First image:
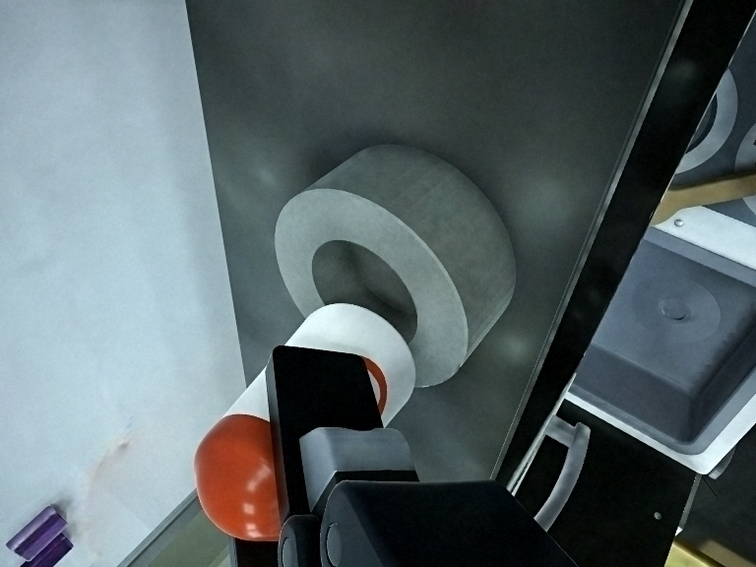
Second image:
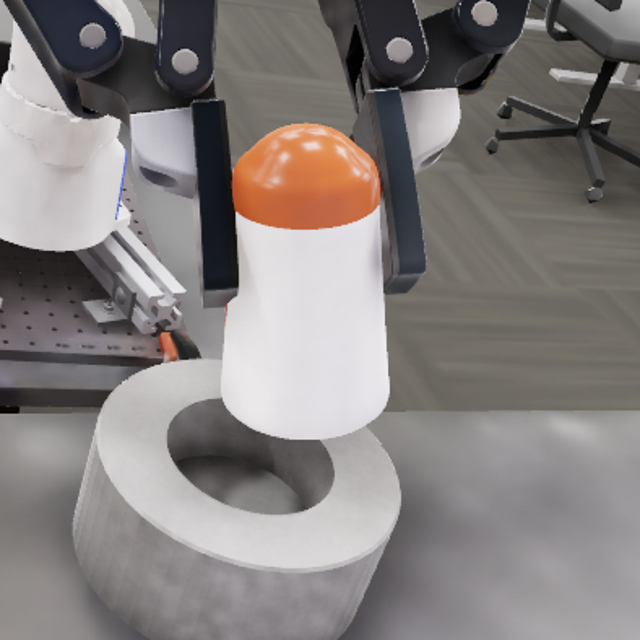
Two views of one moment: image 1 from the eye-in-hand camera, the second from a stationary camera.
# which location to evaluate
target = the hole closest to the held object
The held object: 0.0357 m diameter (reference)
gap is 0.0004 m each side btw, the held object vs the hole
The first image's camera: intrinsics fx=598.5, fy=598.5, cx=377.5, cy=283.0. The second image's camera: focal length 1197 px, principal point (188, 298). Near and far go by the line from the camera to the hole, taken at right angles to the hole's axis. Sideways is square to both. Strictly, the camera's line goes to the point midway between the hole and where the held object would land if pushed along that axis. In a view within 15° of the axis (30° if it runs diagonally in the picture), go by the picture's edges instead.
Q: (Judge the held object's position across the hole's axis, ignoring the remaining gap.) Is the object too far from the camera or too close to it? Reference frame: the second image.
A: Too far from the camera, by 12.1 mm.

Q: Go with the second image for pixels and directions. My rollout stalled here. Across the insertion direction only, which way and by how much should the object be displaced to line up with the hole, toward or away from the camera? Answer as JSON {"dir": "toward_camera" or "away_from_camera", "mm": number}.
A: {"dir": "toward_camera", "mm": 12.1}

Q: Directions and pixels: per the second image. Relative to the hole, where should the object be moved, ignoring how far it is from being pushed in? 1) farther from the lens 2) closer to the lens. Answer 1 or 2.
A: 2

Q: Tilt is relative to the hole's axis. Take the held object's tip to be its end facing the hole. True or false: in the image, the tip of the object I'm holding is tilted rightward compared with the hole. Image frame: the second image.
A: True

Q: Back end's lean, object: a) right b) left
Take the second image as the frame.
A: b

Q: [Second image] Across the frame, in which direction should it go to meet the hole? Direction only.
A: left

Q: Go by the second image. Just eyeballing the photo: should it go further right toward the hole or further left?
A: It should go further left.

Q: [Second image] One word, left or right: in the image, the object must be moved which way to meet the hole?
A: left
